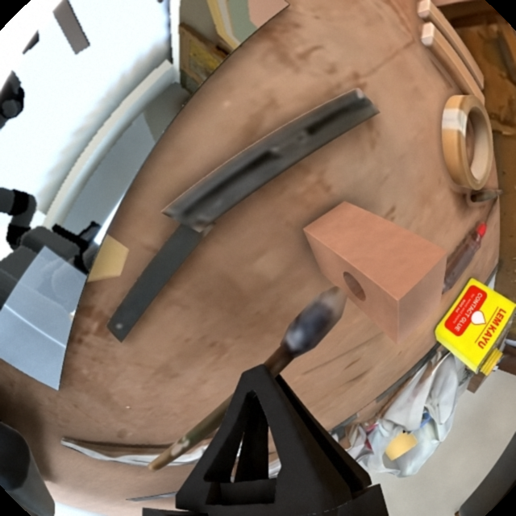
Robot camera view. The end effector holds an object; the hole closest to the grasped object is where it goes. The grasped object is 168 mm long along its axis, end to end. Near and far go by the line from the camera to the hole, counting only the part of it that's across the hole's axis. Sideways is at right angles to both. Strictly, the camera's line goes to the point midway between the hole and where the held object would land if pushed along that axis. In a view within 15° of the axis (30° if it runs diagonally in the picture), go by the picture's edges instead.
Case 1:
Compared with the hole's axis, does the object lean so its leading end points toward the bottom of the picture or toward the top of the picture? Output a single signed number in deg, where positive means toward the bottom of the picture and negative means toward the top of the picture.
-13.5

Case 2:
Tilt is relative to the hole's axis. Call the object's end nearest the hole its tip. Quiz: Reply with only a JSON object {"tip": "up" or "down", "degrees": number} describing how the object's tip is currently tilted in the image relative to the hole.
{"tip": "up", "degrees": 13.5}

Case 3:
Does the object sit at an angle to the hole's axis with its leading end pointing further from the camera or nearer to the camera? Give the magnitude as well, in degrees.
0.2° further

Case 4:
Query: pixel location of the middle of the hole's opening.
[354, 286]

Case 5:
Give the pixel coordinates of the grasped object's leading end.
[341, 291]

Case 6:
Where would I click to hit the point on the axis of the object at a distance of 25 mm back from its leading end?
[309, 328]

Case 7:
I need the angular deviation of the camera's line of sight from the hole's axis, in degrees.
72.6

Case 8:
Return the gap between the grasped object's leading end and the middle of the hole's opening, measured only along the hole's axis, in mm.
8.1

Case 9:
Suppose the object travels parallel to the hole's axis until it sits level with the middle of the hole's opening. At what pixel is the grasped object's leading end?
[352, 282]
